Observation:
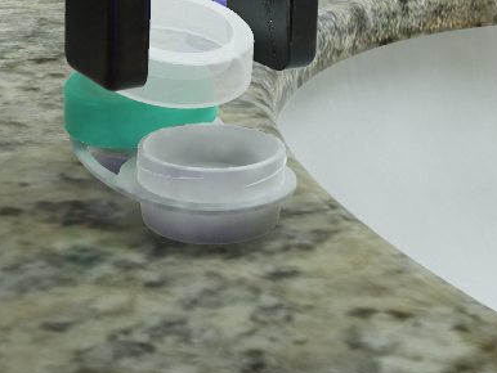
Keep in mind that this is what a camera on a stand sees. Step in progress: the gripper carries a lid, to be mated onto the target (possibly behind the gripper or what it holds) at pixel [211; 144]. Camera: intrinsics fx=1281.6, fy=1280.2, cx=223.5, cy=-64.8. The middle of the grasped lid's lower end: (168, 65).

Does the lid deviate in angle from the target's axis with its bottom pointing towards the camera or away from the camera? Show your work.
Bottom at (168, 65)
10 mm back along its center line: (176, 18)
If it were straight, that would be at (169, 13)
The difference has a component of 2.8 px towards the camera
At about 1.2 px/mm, that's 2.8 / 1.2 = 2.3 mm
Its top leans asin(2.3 / 10) = 13° that way, so its bottom points away from the camera
Final answer: away

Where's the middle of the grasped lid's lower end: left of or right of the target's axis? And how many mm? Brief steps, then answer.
Bottom at (168, 65), target at (211, 144)
Gap along the axis ≈ 11.7 mm
Pushed straight on, it lands at (168, 124)
Its miss has a component of 43.7 px left
Scale that way ≈ 5.35 px/mm
Offset = 43.7 / 5.35 = 8.2 mm
Final answer: 8.2 mm left

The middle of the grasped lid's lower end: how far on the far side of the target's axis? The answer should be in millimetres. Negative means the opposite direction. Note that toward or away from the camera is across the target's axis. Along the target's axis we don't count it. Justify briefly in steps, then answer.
Bottom at (168, 65), target at (211, 144)
Gap along the axis ≈ 11.7 mm
Pushed straight on, it lands at (168, 124)
Its miss has a component of 20.0 px away from the camera
Scale that way ≈ 1.69 px/mm
Offset = 20.0 / 1.69 = 11.8 mm
Final answer: 11.8
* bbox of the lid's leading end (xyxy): [85, 26, 250, 109]
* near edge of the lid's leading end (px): (163, 107)
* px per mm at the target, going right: 5.5
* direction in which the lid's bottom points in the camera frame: [-0.16, 0.91, 0.38]
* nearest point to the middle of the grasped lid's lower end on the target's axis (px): (212, 82)
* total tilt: 16°
